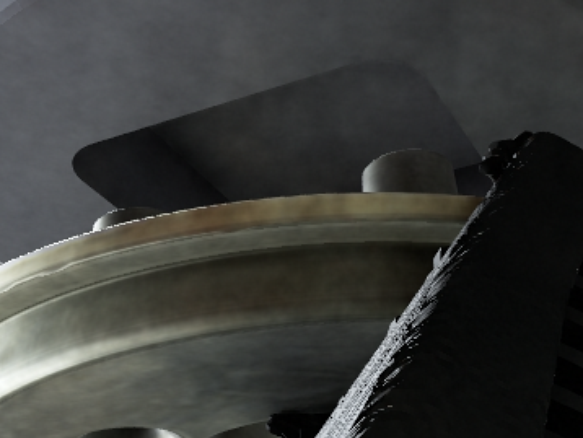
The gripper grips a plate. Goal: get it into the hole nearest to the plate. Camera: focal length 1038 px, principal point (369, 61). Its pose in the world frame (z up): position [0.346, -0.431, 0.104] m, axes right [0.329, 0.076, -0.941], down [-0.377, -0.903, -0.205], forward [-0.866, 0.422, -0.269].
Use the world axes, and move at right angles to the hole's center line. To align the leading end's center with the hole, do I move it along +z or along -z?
+z
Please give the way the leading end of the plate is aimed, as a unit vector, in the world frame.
[-0.24, 0.97, 0.09]
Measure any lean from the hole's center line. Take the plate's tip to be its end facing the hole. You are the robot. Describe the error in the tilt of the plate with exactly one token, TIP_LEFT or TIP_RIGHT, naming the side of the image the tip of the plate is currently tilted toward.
TIP_LEFT
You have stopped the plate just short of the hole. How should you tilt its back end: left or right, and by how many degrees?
Left, 4°
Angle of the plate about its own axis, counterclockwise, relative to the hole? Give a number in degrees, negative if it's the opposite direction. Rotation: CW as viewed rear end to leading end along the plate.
-11
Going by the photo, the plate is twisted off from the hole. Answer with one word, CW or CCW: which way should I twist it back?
CCW
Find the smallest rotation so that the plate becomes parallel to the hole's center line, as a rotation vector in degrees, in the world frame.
[-5, -1, 1]
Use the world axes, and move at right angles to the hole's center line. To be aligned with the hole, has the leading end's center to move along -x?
No
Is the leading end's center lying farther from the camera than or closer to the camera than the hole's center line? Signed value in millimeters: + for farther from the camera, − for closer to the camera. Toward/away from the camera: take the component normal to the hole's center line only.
6.2
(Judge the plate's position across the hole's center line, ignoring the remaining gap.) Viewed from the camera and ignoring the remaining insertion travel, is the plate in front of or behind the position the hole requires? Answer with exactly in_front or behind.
behind
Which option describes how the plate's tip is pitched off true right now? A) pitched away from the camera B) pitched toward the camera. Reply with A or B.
B
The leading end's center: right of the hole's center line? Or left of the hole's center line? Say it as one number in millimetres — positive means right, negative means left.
0.1
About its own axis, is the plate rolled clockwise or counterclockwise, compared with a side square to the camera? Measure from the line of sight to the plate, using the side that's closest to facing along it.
Counterclockwise
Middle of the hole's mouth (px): (312, 202)
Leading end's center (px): (311, 257)
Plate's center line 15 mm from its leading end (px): (317, 352)
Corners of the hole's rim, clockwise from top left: (51, 156), (405, 47), (540, 243), (247, 311)
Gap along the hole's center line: 5.8 mm
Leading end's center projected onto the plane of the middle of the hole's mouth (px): (312, 223)
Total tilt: 5 degrees
